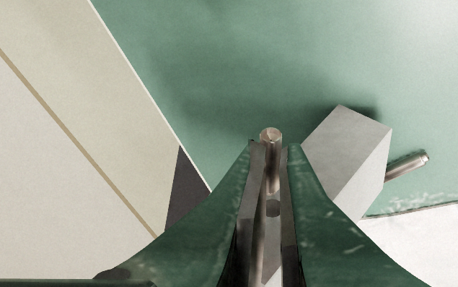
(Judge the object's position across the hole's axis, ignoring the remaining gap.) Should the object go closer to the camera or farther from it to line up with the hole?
Farther
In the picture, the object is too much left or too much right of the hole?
Too much left
